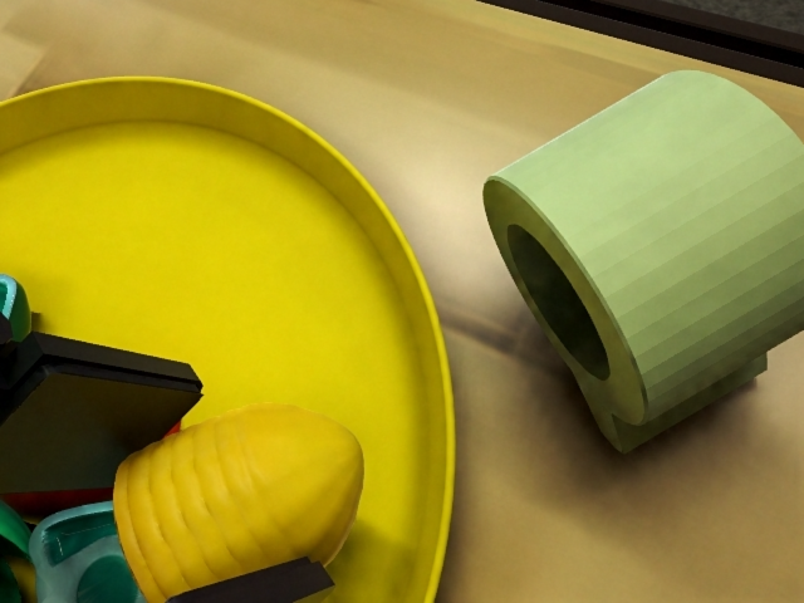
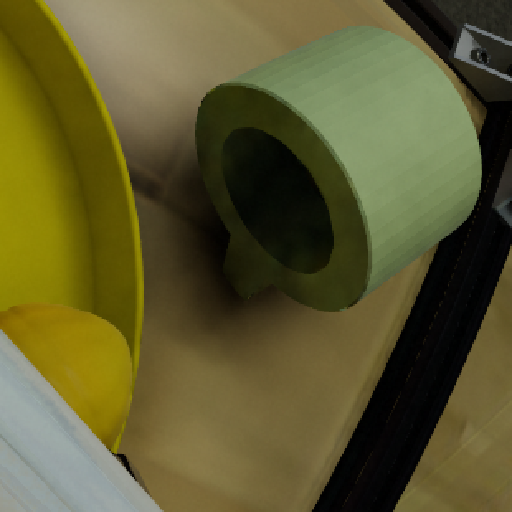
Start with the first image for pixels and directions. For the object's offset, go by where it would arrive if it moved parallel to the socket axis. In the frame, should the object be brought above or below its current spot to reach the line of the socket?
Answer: Above
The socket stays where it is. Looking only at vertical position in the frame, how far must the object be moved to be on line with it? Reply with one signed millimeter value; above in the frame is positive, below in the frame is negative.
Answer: +4 mm
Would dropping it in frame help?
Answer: No
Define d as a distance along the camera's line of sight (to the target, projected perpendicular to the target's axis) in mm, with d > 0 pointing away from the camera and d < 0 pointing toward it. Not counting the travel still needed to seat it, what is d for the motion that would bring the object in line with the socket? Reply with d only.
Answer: 7
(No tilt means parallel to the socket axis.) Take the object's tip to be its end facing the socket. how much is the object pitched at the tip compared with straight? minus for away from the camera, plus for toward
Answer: -2.9°
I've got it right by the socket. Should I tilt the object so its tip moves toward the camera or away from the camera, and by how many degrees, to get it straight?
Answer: Tip toward the camera, 2.9°
